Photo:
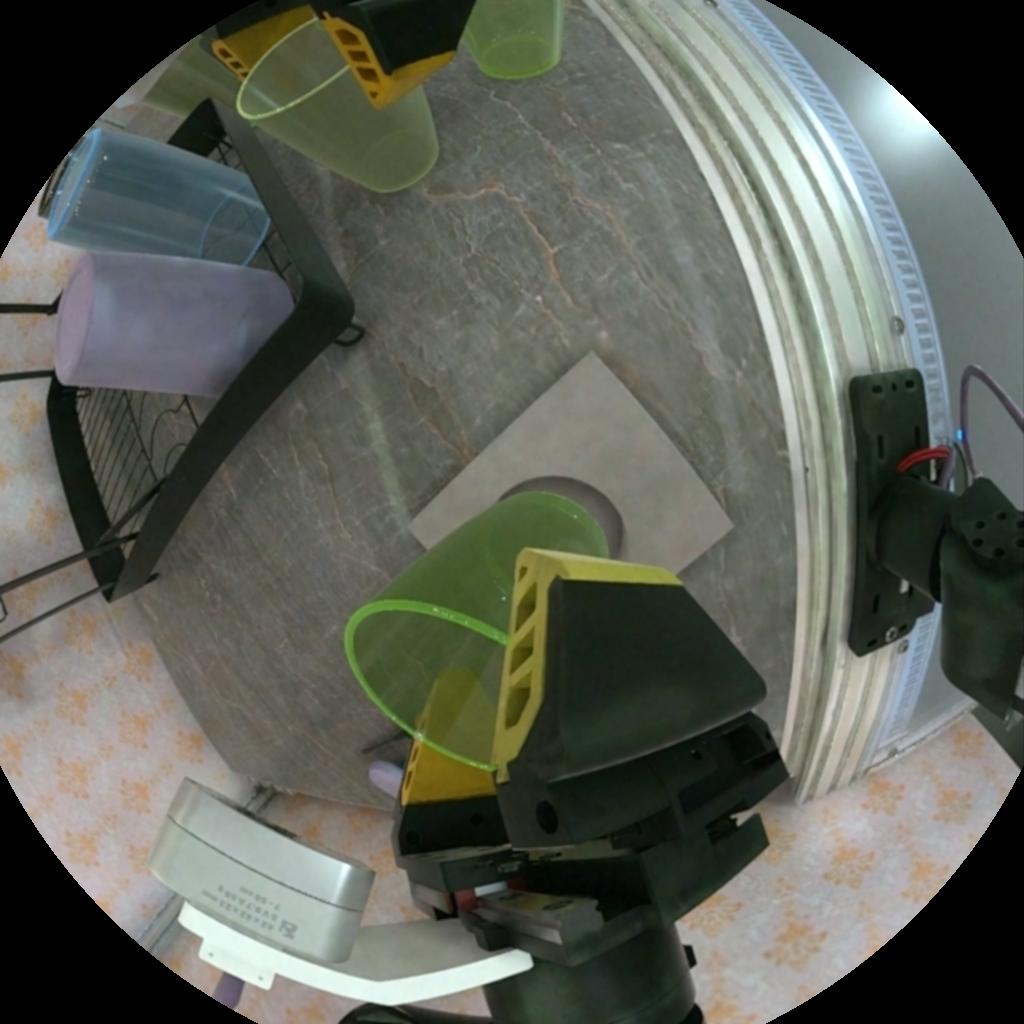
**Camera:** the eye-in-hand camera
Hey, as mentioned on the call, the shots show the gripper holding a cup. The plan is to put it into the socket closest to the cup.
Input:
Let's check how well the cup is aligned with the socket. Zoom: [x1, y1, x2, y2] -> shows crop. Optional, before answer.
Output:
[350, 450, 770, 870]
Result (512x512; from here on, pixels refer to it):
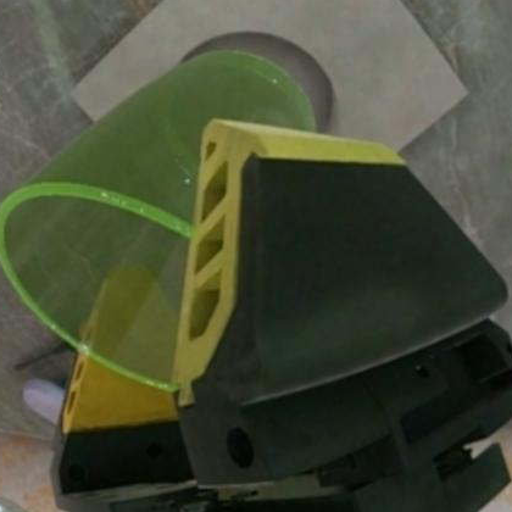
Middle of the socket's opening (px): (247, 122)
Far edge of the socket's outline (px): (229, 200)
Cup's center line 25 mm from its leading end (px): (215, 161)
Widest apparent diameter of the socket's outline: 181 px
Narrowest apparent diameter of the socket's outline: 171 px
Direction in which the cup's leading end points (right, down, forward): [0.35, -0.45, 0.82]
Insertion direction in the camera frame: [0.16, -0.24, 0.96]
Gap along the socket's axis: 9.1 mm
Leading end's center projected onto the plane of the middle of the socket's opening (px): (238, 115)
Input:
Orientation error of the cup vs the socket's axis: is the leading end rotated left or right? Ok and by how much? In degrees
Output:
9° right
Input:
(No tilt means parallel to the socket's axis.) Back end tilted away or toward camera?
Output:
away
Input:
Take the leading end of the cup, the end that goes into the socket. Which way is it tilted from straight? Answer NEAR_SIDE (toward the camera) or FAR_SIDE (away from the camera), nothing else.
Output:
NEAR_SIDE
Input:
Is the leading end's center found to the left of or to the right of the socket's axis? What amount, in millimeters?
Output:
4.2 mm left
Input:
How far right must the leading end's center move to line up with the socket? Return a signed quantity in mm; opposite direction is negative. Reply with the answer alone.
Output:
4.2
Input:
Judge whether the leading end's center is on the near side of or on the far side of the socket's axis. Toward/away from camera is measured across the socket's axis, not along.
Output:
Near side
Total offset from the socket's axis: 4.8 mm
